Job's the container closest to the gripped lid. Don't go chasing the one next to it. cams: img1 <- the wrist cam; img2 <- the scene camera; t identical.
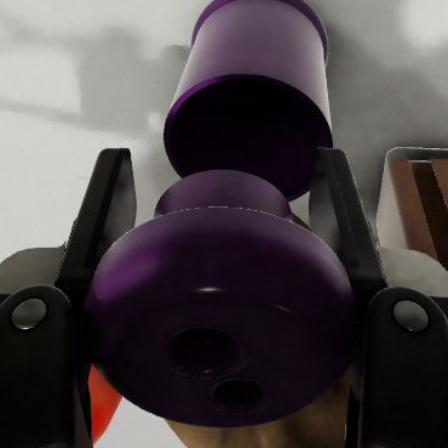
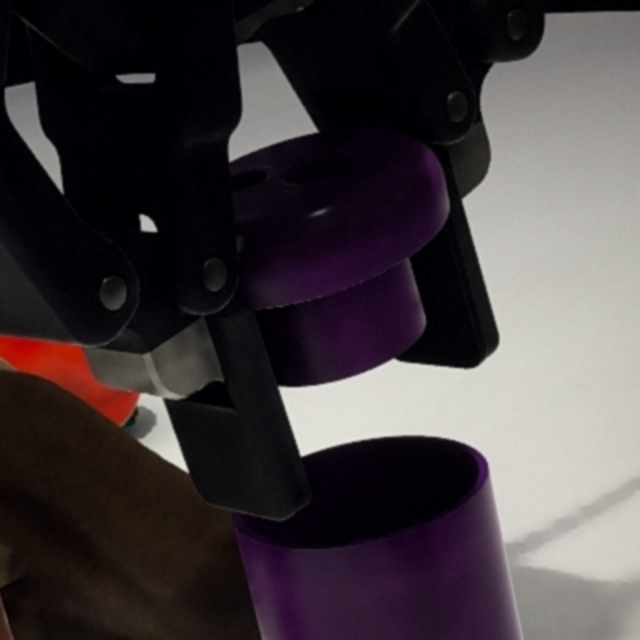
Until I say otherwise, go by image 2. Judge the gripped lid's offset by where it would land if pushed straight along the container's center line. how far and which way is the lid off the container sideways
2 mm right
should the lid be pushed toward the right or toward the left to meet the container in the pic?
toward the left
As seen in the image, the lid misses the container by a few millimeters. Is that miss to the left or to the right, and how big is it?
To the right, 2 mm
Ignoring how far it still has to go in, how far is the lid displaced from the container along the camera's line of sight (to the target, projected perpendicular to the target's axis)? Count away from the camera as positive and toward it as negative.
+2 mm
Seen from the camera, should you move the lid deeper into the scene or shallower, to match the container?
Shallower
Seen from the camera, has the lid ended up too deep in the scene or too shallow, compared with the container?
Too deep
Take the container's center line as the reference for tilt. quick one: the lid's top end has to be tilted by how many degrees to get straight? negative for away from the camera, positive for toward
-4°
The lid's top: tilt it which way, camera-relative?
Away from the camera.
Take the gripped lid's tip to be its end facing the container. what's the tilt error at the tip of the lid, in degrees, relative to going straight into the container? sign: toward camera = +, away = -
-4°
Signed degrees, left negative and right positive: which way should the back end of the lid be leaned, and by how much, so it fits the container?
+4°
